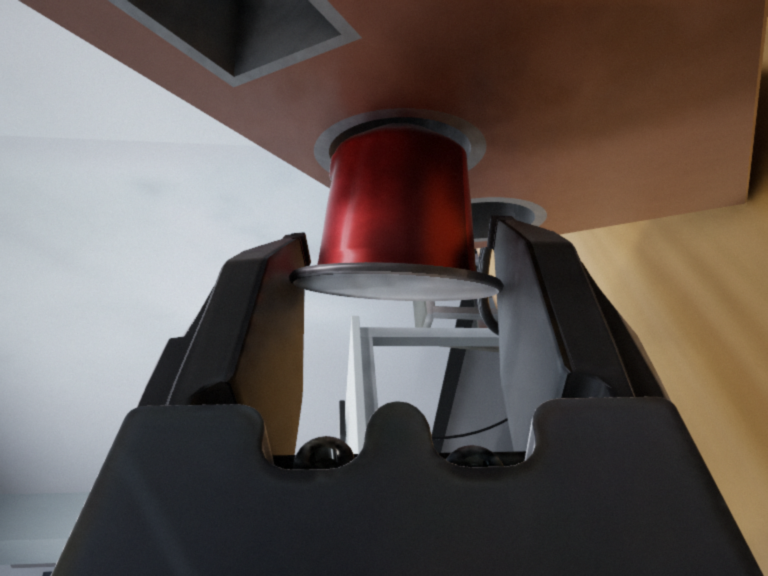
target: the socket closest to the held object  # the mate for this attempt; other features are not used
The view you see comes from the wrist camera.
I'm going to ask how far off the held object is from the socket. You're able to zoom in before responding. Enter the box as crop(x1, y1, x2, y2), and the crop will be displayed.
crop(160, 0, 560, 400)
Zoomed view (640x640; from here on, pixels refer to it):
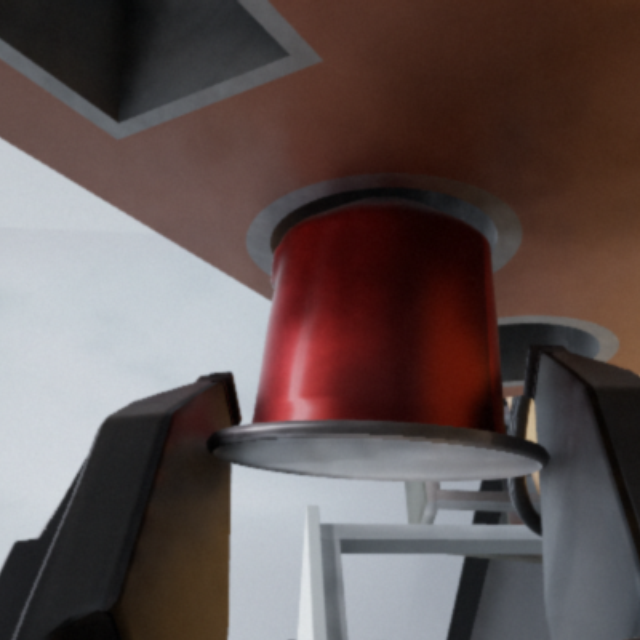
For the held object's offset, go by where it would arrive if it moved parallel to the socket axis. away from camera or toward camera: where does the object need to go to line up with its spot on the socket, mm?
away from camera, 10.9 mm
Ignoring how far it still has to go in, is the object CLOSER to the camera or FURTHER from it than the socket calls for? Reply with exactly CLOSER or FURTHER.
CLOSER
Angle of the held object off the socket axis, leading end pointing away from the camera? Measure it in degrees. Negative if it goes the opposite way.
-6
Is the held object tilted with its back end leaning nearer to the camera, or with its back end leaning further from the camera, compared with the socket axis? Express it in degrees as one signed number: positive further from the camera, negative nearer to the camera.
6
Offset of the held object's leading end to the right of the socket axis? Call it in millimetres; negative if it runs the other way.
0.5
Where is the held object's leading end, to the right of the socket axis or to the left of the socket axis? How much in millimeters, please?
right, 0.5 mm
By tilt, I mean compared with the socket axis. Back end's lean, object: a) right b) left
b
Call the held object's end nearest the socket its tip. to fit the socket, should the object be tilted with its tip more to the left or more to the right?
left
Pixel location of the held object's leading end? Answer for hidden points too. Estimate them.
(387, 216)
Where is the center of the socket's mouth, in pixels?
(383, 246)
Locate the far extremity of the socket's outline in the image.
(384, 292)
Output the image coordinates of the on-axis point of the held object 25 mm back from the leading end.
(377, 435)
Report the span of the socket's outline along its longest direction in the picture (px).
227 px
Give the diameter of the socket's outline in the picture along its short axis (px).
104 px
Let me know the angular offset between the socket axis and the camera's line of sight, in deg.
64 deg
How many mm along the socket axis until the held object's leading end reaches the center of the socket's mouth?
1.8 mm
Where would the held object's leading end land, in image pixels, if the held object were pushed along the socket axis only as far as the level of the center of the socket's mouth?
(387, 201)
